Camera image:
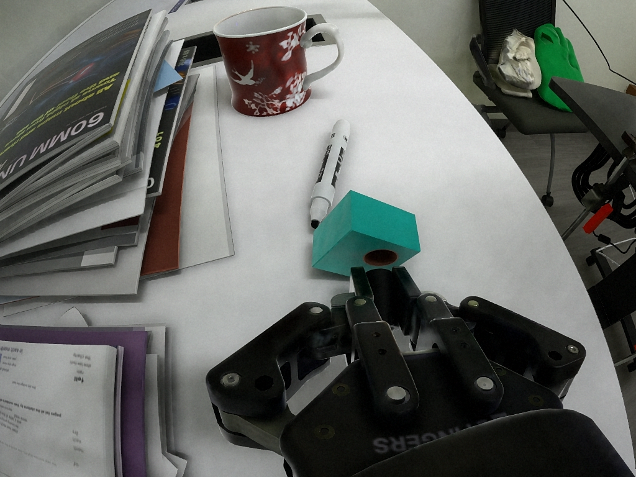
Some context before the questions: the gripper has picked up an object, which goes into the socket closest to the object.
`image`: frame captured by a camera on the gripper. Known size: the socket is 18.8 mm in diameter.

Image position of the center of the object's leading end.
(377, 274)
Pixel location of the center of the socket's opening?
(380, 258)
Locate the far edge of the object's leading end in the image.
(378, 279)
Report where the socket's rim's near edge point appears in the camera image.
(380, 249)
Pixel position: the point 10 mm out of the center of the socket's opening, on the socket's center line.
(381, 274)
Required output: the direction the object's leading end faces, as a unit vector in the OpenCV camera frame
[-0.01, -0.86, 0.51]
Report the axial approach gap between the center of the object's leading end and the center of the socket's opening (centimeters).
0.78
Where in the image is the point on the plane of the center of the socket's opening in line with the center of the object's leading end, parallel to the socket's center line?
(376, 262)
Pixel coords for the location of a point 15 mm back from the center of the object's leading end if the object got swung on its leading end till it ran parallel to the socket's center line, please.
(379, 299)
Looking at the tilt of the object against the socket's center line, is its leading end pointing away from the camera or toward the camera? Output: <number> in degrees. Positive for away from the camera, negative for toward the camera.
-2.1
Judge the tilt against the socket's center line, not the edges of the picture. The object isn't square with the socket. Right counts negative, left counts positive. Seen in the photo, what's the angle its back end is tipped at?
-2.2°
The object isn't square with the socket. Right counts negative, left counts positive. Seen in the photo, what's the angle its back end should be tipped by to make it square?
2.2°
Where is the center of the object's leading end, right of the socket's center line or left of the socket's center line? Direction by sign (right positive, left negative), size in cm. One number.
-0.23
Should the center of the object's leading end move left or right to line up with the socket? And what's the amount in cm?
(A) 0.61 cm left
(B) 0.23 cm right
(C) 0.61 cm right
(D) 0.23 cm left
B
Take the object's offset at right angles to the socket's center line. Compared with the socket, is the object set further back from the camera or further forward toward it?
Further back
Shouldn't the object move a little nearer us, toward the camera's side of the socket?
Yes
